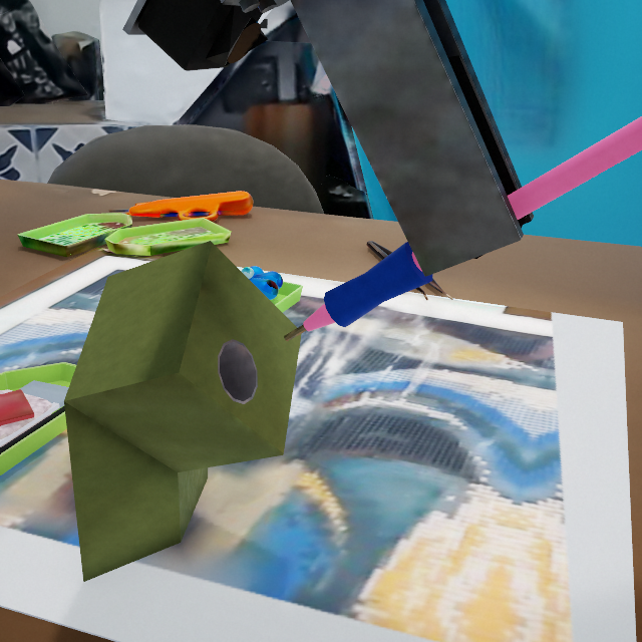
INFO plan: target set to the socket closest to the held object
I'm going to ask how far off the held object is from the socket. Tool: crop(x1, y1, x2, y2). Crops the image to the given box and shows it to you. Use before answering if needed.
crop(90, 210, 400, 520)
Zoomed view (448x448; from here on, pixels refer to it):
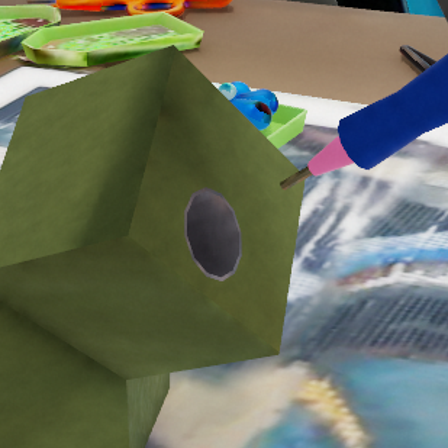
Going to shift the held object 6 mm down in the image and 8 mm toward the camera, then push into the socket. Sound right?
No. Swing the held object's tail end 13 degrees down in the image and 3 degrees away from the camera, pivoting on its leading end. Then make that move, and guide it straight in.
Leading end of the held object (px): (283, 185)
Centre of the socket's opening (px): (214, 233)
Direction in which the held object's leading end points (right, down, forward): [-0.75, 0.43, 0.50]
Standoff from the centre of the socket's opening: 13 mm
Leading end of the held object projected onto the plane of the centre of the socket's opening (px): (228, 200)
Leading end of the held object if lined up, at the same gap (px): (270, 220)
